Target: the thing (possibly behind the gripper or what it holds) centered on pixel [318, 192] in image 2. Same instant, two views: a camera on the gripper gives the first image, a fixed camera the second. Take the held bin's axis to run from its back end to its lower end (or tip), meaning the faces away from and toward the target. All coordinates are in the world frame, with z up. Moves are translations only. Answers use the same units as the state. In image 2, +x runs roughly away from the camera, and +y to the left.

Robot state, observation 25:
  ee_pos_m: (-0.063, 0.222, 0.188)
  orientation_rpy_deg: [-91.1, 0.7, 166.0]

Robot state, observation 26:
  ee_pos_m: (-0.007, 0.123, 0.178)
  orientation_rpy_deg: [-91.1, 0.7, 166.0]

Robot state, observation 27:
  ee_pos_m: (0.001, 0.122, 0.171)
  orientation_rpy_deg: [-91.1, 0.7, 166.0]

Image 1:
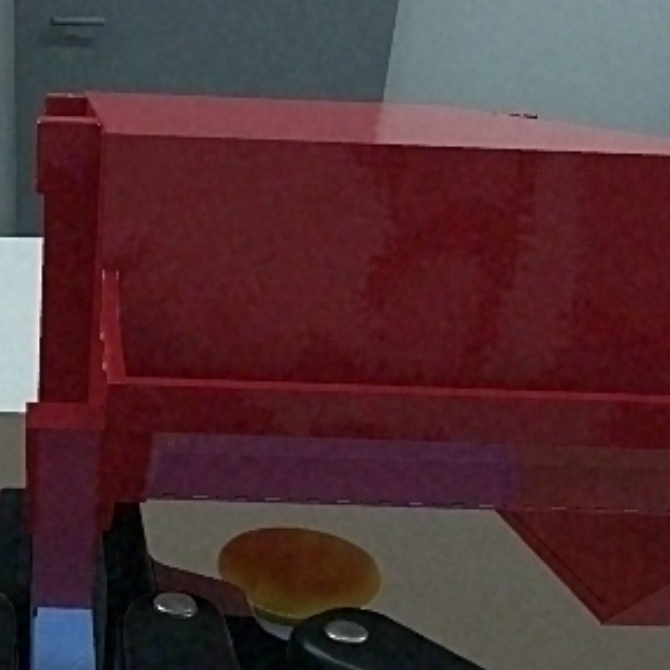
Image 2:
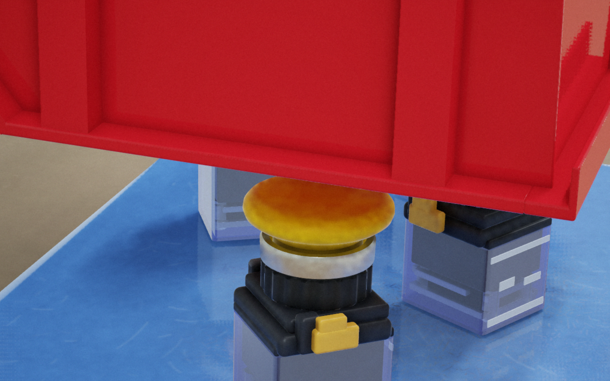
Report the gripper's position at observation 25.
(-0.063, 0.222, 0.188)
